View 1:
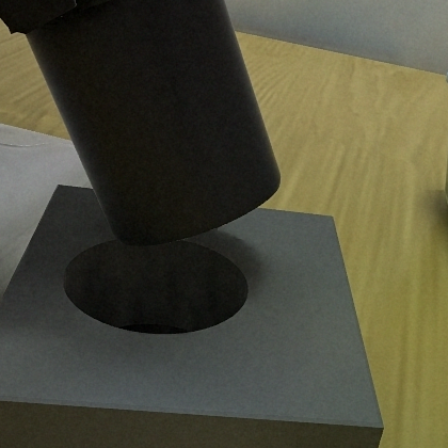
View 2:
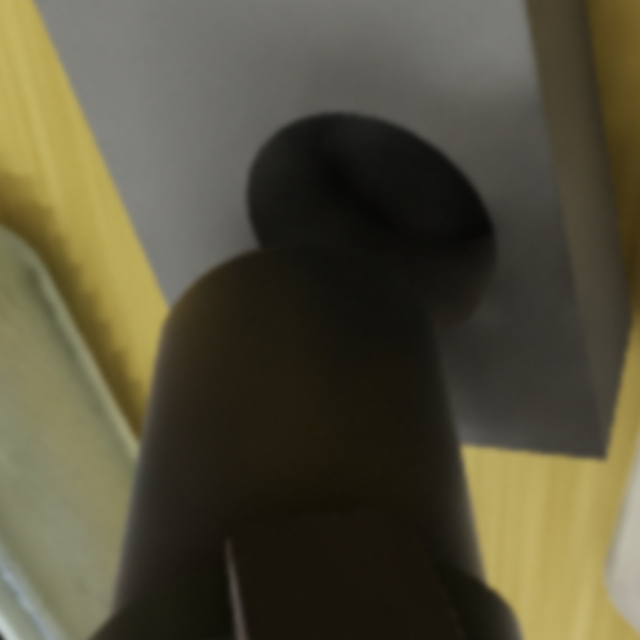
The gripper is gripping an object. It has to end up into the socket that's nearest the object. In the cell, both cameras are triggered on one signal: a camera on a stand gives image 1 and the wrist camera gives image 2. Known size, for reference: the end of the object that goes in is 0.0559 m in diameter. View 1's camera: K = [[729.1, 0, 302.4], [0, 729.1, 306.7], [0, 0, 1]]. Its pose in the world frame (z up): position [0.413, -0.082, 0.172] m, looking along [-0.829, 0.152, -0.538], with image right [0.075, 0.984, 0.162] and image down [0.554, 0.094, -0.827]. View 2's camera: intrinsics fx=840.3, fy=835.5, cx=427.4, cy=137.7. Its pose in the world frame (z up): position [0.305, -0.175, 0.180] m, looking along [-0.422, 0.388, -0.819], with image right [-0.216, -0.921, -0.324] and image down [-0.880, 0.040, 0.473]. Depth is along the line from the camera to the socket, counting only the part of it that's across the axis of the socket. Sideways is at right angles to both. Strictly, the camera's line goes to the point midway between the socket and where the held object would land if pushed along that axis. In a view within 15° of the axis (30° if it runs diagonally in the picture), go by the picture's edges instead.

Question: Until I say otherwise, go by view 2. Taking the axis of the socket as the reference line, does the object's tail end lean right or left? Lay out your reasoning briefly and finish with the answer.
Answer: Leading end at [301, 343]
30 mm back along its center line: [302, 468]
If it were straight, that would be at [225, 457]
The difference has a component of 70.3 px right
At about 5.69 px/mm, that's 70.3 / 5.69 = 12.4 mm
Its tail end leans asin(12.4 / 30) = 24° that way, so its leading end points left
Answer: right
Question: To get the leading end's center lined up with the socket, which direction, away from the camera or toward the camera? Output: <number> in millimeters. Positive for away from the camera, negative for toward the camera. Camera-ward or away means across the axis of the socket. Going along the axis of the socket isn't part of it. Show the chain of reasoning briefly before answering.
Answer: View 2: leading end at [301, 343], socket at [366, 232]
View 1: leading end at [199, 209], socket at [158, 280]
Let g be the gap along the axis, d the offset away from view 2's camera, and s the offset to the right in view 2
s ≈ 1.7 mm
In view 2 it looks 26.2 mm out along the axis: 0.68 g + 0.74 d - 0.01 s = 26.2
In view 1 it looks 11.6 mm across the axis (right is positive): 0.71 d - 0.71 s = 11.6
Solving: g = 18.9 mm, d = 18.0 mm
Answer: -18.0
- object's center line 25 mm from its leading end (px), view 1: [171, 134]
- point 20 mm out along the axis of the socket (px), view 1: [161, 224]
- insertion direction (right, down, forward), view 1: [-0.16, 0.83, 0.54]
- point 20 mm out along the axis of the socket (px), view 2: [326, 291]
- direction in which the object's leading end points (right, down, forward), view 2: [-0.13, -0.53, 0.84]
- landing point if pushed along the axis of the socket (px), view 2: [339, 286]
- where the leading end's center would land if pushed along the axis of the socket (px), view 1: [194, 260]
